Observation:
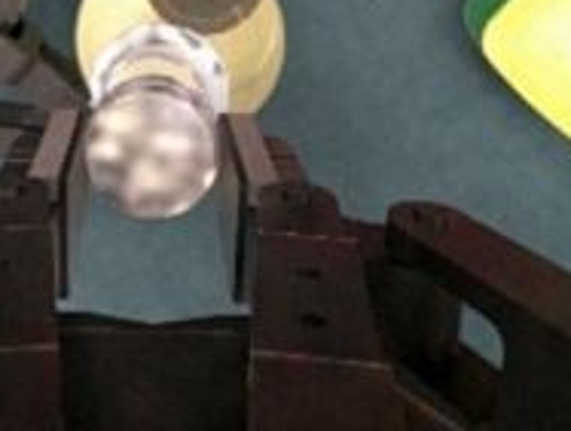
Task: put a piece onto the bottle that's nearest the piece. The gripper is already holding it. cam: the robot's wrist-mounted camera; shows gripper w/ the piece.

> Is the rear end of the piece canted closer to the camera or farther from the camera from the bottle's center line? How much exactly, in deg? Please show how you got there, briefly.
If it were straight, the piece would be seen about 22° from end-on
It's seen about 14° from end-on
Its rear end leans 22 - 14 = 8° closer to the camera, so its leading end points farther from the camera
Final answer: 8° closer

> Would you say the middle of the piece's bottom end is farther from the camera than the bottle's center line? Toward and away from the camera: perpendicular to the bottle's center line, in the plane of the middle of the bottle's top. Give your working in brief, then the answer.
Leading end at [152, 138], bottle at [153, 107]
Gap along the axis ≈ 3.4 mm
Pushed straight on, it lands at [154, 133]
Its miss has a component of 23.8 px farther from the camera
Scale that way ≈ 4.34 px/mm
Offset = 23.8 / 4.34 = 5.5 mm
Final answer: yes

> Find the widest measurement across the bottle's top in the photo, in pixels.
115

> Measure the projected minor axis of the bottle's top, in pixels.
108

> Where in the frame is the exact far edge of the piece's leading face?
[133, 199]

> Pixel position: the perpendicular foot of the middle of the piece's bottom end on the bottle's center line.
[151, 113]
